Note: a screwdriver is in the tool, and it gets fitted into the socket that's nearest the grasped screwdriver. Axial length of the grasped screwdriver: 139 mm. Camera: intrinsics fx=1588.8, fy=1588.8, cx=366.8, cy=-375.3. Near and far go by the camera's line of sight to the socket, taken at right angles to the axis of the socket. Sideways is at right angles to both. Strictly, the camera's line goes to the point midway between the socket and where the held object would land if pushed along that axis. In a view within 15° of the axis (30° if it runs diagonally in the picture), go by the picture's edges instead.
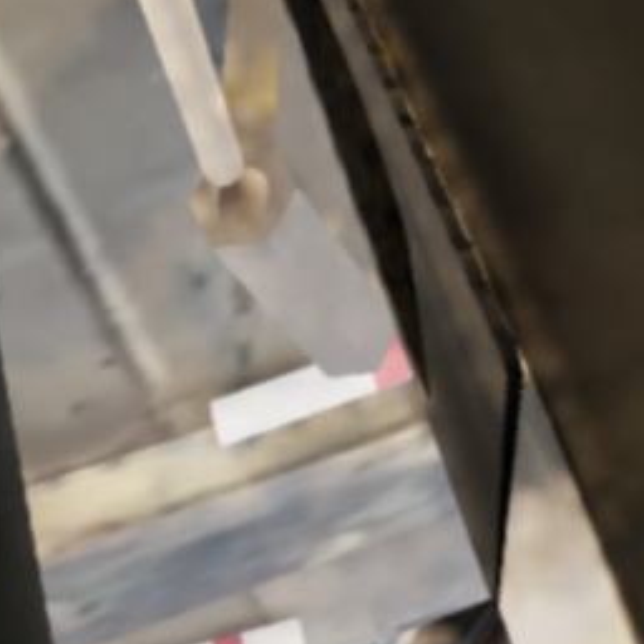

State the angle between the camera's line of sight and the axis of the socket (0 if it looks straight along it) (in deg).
31.5 deg
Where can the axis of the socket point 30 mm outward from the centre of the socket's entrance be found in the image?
(143, 74)
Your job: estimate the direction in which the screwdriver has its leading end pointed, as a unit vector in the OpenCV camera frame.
[0.06, 0.62, 0.78]
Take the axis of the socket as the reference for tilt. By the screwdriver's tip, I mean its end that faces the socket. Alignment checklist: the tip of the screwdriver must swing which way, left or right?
right
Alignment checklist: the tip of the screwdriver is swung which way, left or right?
left
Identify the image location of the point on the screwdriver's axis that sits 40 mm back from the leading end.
(165, 7)
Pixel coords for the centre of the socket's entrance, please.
(242, 195)
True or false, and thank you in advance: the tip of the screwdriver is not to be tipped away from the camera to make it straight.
True
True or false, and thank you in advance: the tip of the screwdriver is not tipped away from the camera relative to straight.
False
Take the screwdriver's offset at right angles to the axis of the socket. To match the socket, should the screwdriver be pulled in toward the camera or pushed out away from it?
Pushed out
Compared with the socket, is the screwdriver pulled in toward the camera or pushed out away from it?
Pulled in
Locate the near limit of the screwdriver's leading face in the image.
(235, 182)
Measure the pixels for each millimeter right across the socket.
9.0
